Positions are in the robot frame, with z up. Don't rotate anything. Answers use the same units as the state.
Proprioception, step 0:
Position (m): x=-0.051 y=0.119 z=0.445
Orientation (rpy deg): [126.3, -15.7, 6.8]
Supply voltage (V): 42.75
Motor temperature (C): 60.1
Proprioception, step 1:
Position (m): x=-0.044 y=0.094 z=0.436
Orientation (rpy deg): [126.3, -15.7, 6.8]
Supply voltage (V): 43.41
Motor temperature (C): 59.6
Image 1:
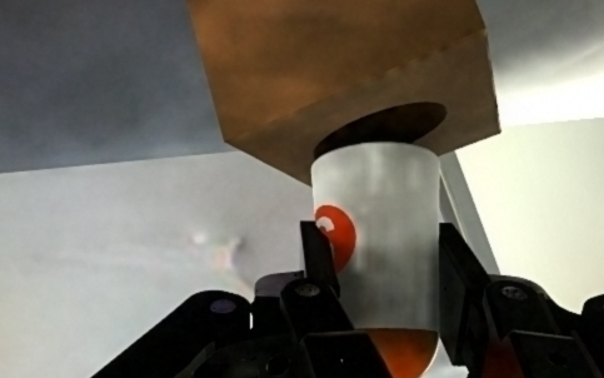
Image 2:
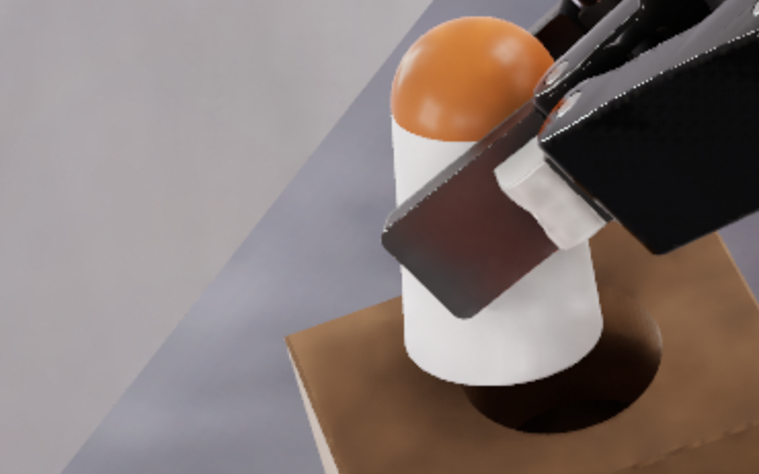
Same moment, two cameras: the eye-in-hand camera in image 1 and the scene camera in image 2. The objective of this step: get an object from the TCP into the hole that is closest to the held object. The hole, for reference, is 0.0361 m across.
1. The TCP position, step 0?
x=-0.051 y=0.119 z=0.445
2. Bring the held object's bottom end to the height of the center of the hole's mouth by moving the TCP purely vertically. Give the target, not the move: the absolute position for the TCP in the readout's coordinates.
x=-0.044 y=0.094 z=0.431
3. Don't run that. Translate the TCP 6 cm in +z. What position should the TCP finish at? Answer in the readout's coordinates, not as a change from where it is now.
x=-0.044 y=0.094 z=0.496
